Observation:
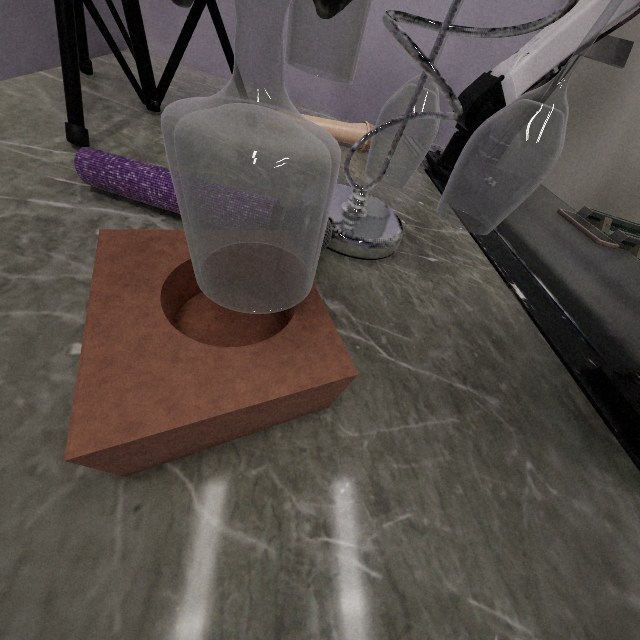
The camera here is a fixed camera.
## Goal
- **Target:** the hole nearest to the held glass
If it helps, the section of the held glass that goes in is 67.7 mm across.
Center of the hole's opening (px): (234, 292)
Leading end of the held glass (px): (257, 272)
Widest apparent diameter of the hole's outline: 136 px
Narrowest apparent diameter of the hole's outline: 95 px
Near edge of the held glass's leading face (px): (258, 314)
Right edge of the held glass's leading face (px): (312, 275)
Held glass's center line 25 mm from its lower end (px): (258, 235)
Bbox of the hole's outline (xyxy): [160, 251, 296, 346]
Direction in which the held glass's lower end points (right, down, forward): [-0.20, 0.65, 0.74]
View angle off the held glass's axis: 51.1°
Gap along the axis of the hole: 3.6 mm
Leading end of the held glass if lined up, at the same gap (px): (234, 287)
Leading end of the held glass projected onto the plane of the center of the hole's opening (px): (257, 277)
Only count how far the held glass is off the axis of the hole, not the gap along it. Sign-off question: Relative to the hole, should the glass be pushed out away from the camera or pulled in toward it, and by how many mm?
In toward the camera, 13.6 mm
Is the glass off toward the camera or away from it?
away
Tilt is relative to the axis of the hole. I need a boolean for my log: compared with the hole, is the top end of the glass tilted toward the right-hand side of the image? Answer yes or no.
no
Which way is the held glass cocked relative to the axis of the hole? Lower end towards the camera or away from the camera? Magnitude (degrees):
3.9° towards
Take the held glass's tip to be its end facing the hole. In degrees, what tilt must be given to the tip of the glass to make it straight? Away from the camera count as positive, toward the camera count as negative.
+3.9°
